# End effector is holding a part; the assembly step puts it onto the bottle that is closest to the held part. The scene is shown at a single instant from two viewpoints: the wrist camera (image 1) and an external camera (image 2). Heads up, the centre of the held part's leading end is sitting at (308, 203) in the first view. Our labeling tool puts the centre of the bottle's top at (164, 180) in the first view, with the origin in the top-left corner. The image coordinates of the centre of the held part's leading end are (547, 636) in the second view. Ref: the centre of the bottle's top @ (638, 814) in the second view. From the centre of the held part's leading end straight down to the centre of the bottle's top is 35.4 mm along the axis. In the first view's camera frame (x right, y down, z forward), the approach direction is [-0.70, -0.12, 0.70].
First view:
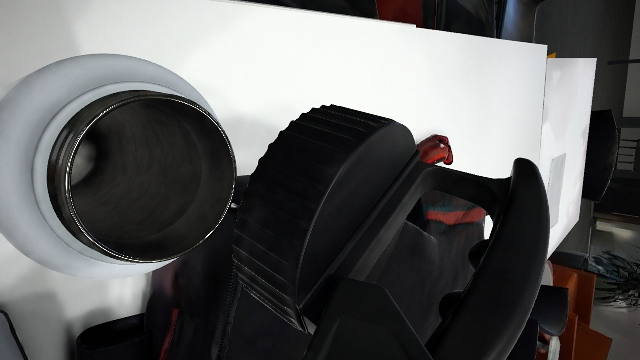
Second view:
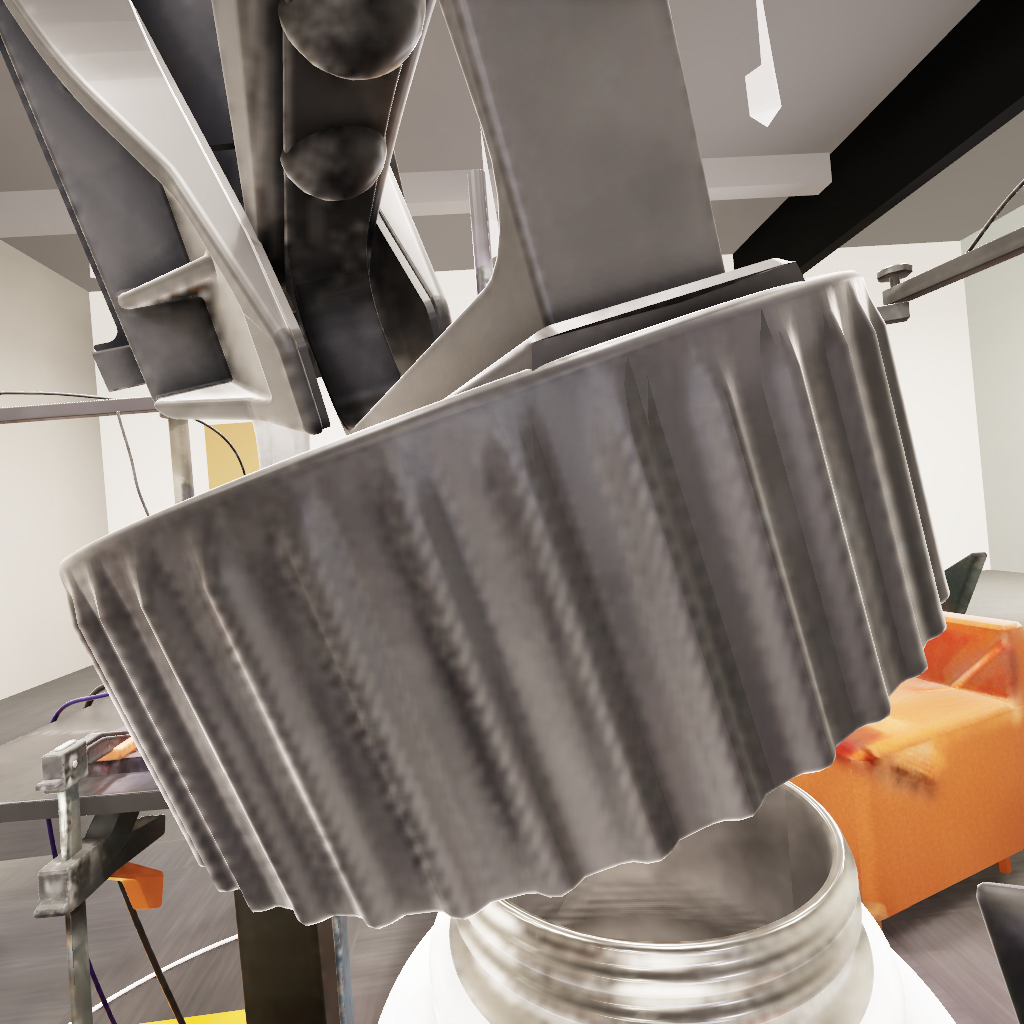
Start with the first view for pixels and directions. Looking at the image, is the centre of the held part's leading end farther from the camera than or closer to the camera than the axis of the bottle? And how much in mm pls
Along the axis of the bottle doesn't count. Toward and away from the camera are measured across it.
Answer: Farther, 34.2 mm

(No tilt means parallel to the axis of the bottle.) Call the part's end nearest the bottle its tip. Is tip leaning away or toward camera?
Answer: toward

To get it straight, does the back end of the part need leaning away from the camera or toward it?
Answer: Toward the camera

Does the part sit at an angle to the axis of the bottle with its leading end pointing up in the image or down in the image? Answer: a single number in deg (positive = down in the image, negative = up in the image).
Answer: -9
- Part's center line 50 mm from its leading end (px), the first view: (452, 271)
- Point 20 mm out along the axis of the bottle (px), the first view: (192, 188)
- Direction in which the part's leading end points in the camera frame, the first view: [-0.80, -0.33, 0.50]
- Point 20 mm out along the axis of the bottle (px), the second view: (628, 686)
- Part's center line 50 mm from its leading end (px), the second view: (366, 148)
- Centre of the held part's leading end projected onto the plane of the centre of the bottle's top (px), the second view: (573, 981)
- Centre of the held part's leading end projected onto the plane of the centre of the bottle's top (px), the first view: (248, 189)

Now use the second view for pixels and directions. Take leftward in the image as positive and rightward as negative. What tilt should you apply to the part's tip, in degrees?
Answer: 15°

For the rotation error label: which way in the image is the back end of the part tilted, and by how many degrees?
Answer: Left, 15°
